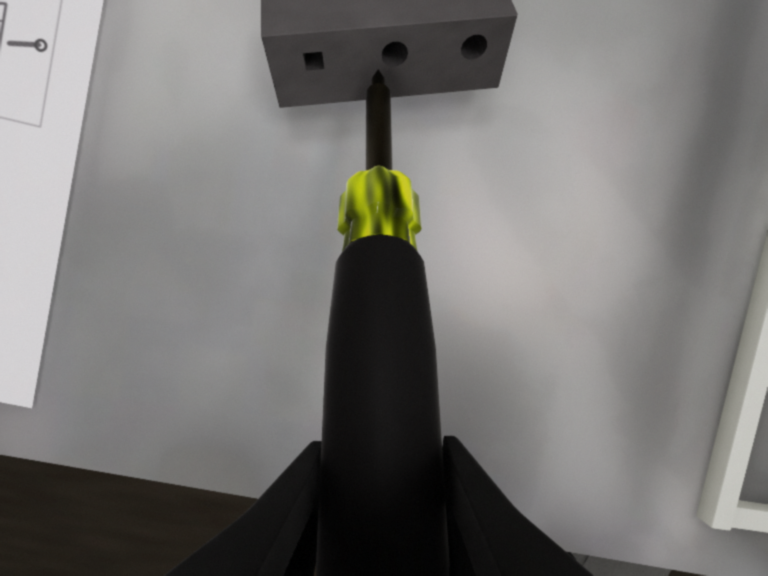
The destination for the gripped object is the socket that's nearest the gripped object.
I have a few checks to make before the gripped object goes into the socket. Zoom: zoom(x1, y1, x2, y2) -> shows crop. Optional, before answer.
zoom(310, 20, 420, 130)
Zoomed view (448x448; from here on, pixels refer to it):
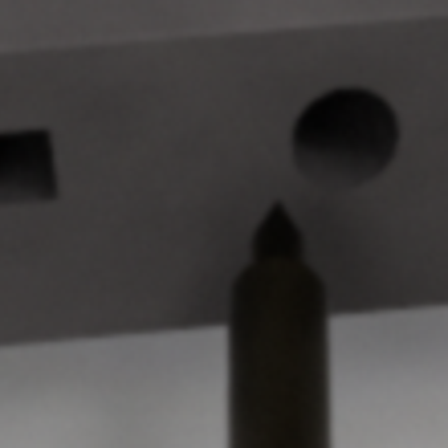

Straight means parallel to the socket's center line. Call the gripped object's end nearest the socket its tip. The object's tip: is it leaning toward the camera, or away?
away

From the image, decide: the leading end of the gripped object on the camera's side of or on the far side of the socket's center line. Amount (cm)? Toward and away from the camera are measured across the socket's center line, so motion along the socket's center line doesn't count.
0.03 cm to the far side

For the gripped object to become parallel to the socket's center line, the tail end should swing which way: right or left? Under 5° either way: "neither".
Right

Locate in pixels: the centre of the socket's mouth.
(345, 139)

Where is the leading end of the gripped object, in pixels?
(277, 199)

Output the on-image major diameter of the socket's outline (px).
111

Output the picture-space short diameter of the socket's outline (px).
97

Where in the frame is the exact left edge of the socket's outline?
(291, 153)

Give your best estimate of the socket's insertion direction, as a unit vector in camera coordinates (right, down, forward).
[-0.13, -0.88, 0.46]

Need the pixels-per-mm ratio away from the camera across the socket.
9.4

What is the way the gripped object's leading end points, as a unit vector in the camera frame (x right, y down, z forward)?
[-0.01, -0.87, 0.49]

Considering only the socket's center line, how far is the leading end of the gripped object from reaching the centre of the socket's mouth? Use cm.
0.55 cm

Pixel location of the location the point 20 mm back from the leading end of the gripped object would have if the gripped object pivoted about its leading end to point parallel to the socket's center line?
(304, 342)

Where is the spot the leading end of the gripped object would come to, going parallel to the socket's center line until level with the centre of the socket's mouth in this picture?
(270, 162)

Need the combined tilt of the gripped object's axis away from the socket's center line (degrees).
7
